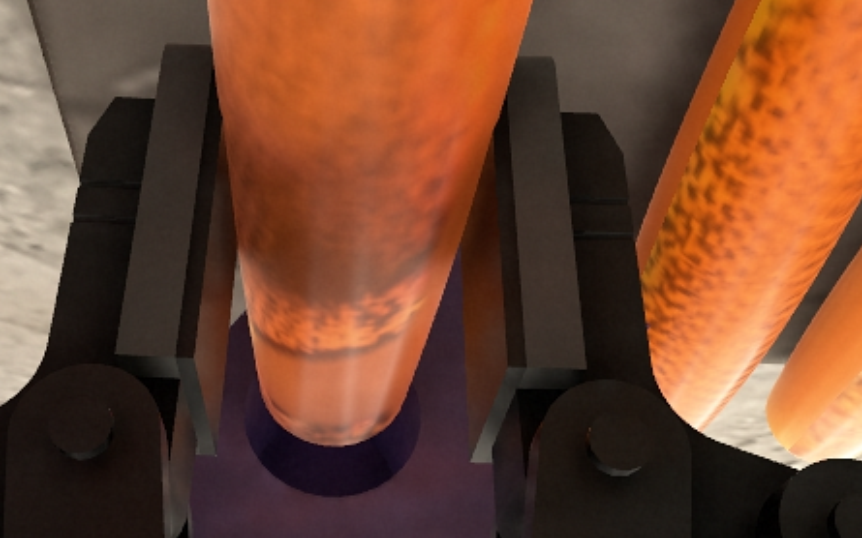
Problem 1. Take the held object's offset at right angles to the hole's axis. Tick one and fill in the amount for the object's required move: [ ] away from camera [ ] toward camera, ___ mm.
Toward camera, 4.0 mm
